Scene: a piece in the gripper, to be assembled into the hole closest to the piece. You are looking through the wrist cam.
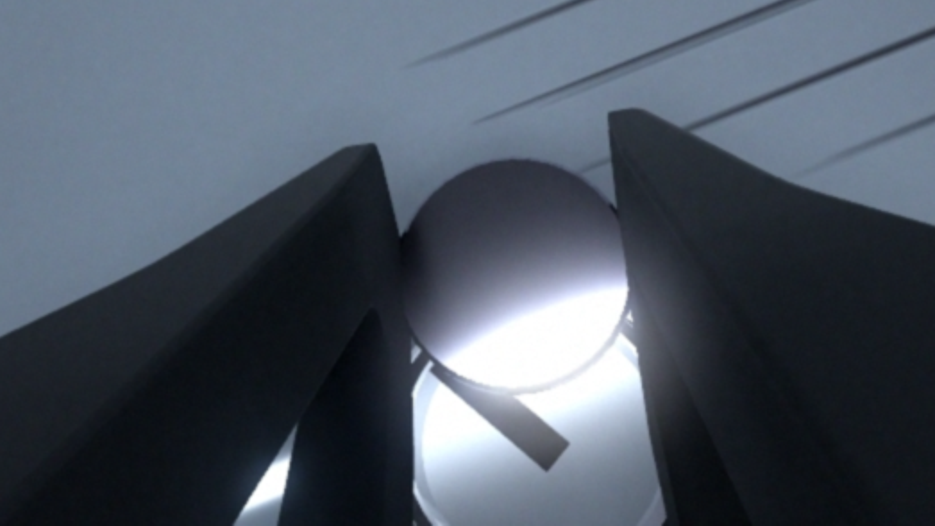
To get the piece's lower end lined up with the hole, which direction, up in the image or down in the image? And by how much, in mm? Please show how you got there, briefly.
Leading end at (516, 278), hole at (535, 436)
Gap along the axis ≈ 5.3 mm
Pushed straight in, it lands at (521, 291)
Its miss has a component of 144.9 px up in the image
Scale that way ≈ 11.38 px/mm
Offset = 144.9 / 11.38 = 12.7 mm
So: 12.7 mm down
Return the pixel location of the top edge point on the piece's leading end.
(515, 166)
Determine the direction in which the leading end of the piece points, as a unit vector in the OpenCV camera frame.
[0.11, 0.28, 0.95]
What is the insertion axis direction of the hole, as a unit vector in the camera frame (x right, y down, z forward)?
[0.11, 0.28, 0.95]
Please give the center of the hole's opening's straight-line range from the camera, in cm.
10.3 cm
